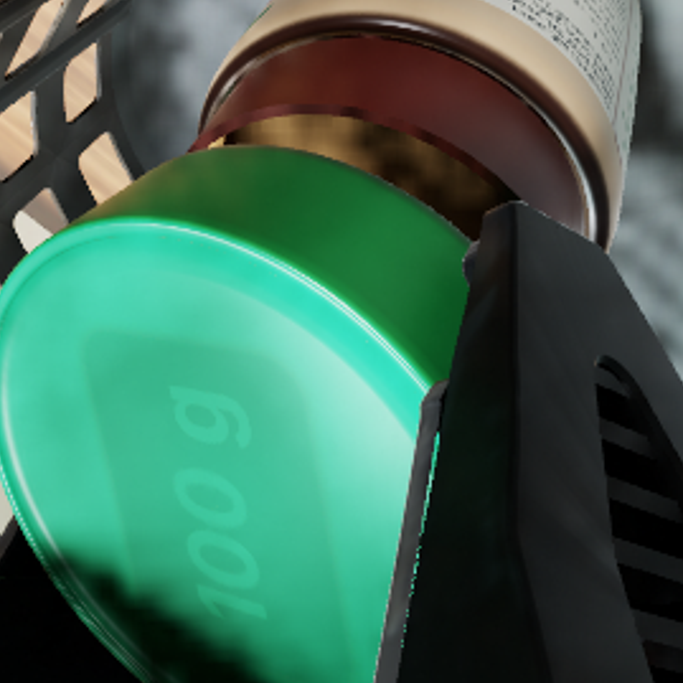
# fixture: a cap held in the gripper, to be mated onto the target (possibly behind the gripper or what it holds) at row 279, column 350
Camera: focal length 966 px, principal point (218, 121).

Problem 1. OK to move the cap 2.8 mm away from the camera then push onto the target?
Not yet. Swing the cap's tail end 12° right and 10° away from the camera, pivoting on its leading end. Then make that move, and slide it straight on.
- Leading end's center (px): (299, 409)
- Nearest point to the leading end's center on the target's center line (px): (287, 419)
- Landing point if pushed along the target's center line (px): (360, 269)
